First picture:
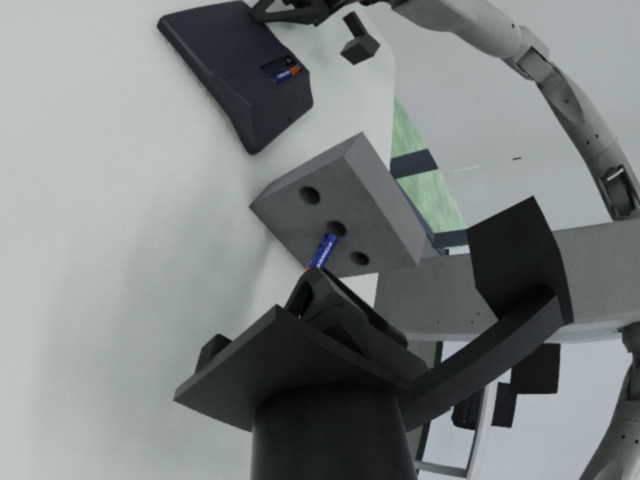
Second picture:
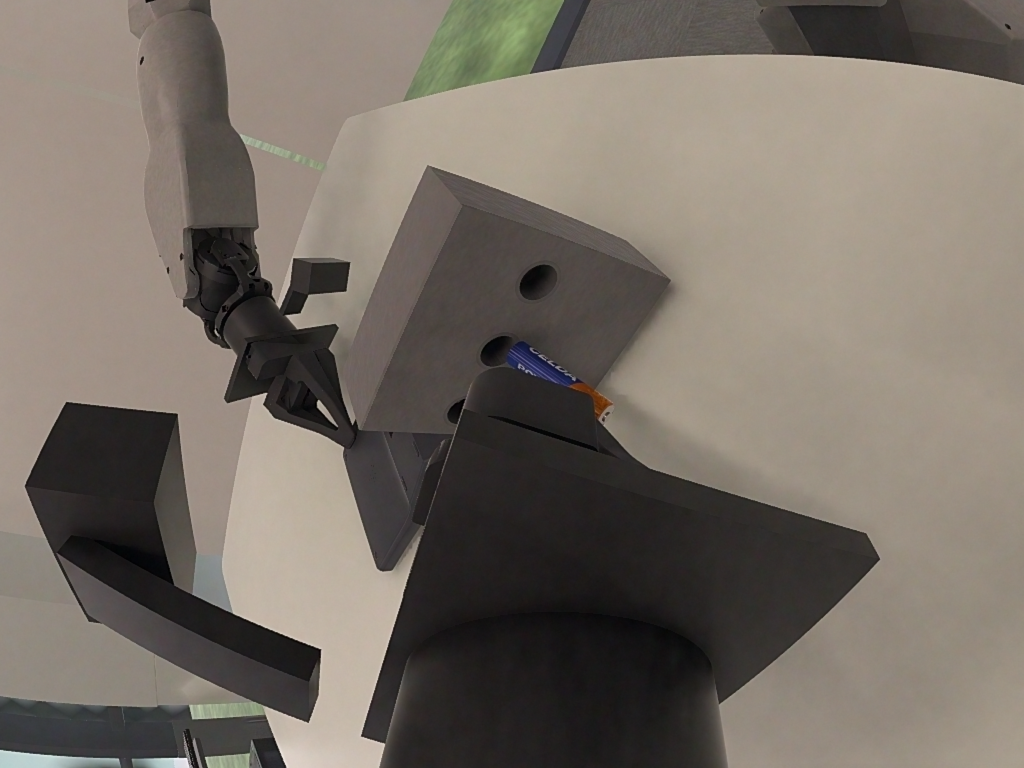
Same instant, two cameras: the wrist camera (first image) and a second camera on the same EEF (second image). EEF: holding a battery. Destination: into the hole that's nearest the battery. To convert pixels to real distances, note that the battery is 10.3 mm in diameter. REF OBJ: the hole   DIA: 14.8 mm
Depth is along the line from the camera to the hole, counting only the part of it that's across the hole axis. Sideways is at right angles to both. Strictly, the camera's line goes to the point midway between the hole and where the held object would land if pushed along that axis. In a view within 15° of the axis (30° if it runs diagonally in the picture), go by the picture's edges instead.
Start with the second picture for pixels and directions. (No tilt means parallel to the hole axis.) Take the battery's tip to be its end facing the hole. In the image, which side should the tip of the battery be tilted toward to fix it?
Right
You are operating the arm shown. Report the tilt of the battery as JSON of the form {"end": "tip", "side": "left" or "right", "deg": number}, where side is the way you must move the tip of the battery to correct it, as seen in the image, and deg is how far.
{"end": "tip", "side": "right", "deg": 18}
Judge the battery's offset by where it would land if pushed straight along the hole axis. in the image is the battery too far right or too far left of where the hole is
too far right
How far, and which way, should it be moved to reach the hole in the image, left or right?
5.2 mm left
